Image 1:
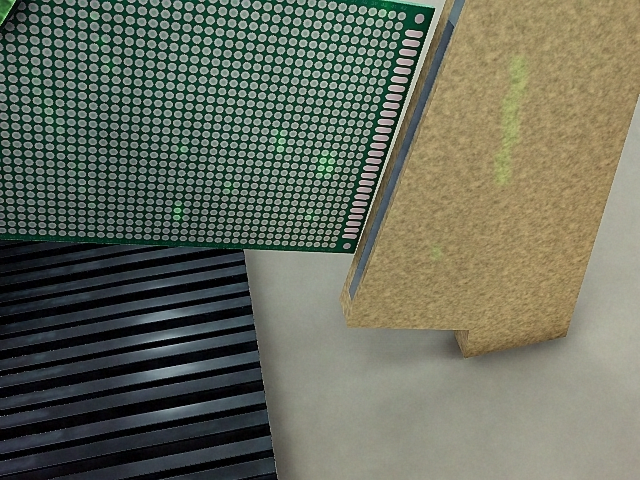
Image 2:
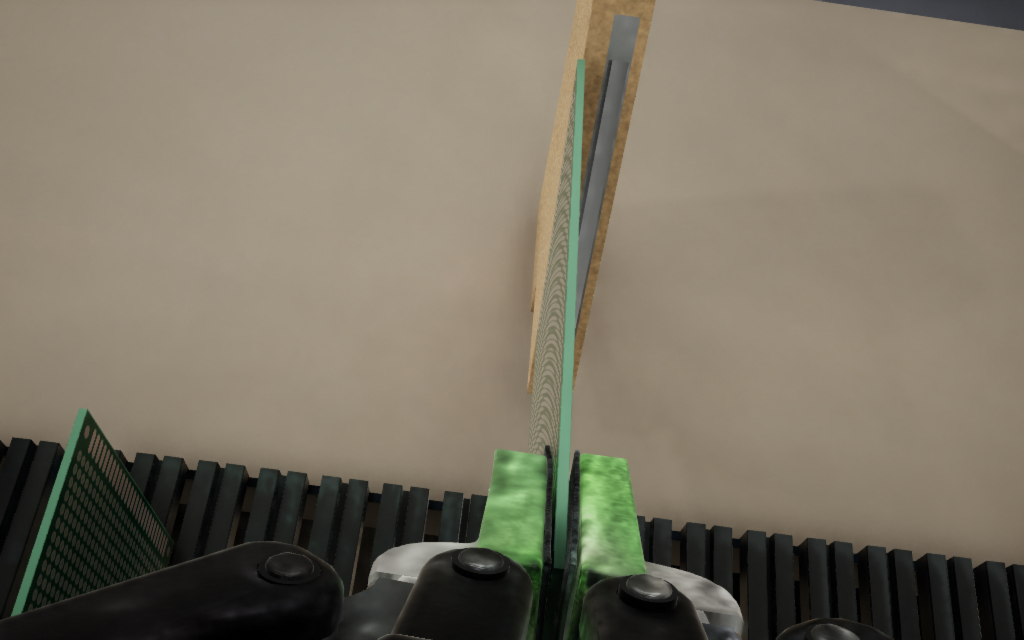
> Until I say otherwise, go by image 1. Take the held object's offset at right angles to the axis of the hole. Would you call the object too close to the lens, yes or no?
No
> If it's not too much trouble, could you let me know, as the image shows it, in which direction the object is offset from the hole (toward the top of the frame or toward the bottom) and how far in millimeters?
Toward the top of the frame, 5 mm
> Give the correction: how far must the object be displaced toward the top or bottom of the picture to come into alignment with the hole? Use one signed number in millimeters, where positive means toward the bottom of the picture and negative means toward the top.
+5 mm
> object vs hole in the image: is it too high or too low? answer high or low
high
